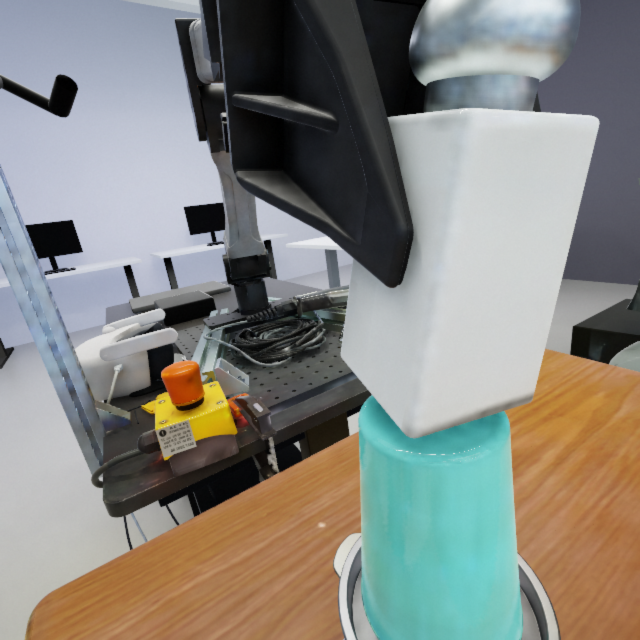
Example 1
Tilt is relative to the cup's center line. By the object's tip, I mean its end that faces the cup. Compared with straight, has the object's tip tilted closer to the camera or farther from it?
Farther from the camera.
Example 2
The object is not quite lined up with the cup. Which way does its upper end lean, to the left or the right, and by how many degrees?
To the right, 10°
